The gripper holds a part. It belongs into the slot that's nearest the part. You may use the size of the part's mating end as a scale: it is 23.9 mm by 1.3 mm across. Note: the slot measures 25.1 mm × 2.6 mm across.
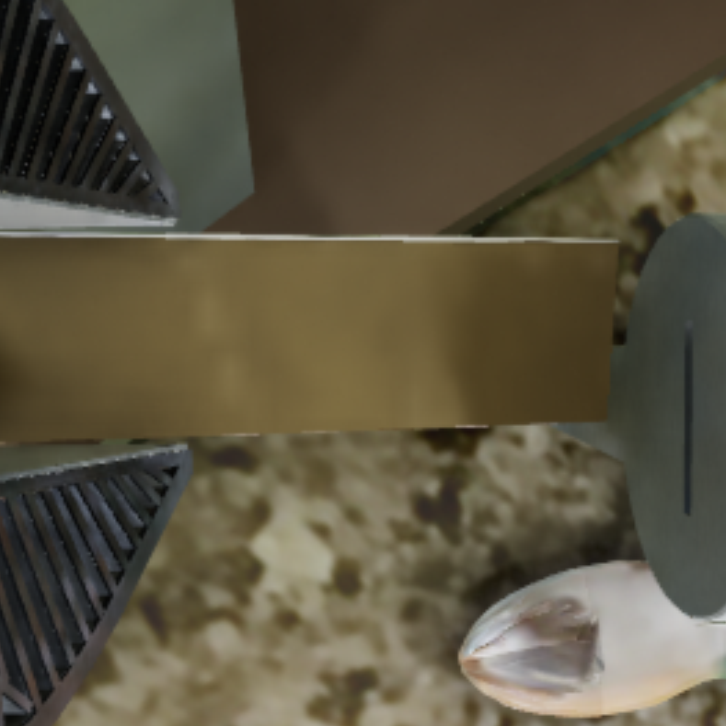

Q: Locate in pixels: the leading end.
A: (611, 331)
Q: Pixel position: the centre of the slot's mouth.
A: (688, 418)
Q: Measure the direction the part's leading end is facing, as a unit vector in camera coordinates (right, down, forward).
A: [0.91, -0.04, 0.42]
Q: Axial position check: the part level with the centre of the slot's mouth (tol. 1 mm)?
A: no
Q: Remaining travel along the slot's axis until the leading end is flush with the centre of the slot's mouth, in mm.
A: 9.5 mm
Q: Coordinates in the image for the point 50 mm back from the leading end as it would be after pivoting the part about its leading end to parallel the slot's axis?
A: (201, 331)
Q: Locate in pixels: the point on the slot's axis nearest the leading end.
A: (618, 420)
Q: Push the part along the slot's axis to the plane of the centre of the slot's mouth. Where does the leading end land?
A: (681, 331)
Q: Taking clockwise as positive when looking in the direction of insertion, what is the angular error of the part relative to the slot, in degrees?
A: 11.6°
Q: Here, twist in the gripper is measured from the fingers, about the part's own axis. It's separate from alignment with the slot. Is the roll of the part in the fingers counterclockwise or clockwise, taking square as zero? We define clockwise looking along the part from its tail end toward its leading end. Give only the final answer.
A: clockwise
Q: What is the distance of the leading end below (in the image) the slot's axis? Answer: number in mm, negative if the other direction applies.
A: -11.3
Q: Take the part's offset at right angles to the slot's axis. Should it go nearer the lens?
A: Yes
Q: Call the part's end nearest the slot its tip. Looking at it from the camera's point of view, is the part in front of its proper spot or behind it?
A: behind
